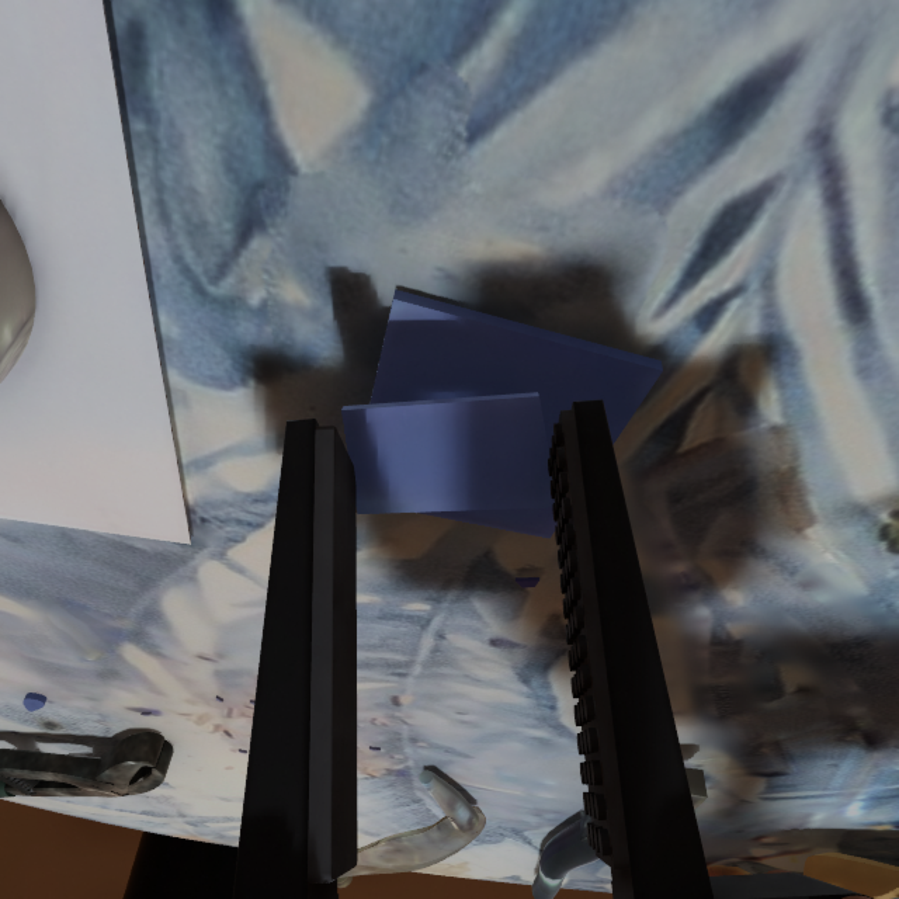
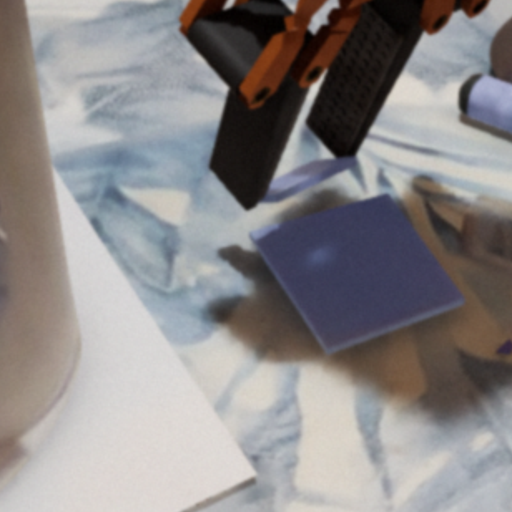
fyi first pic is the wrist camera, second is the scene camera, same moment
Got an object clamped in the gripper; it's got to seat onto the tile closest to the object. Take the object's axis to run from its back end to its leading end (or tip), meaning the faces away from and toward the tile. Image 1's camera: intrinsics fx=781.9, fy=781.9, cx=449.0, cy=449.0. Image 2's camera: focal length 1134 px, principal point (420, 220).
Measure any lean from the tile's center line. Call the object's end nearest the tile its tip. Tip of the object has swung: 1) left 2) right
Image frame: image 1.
1
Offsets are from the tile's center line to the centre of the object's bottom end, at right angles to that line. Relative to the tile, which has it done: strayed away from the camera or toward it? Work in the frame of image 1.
toward
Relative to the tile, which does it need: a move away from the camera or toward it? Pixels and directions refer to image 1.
away
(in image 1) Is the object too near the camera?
Yes
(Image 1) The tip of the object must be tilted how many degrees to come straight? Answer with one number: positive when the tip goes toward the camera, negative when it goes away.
+31°
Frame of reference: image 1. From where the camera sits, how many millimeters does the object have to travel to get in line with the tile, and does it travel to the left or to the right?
7.1 mm, to the right
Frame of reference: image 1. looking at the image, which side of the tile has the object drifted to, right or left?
left
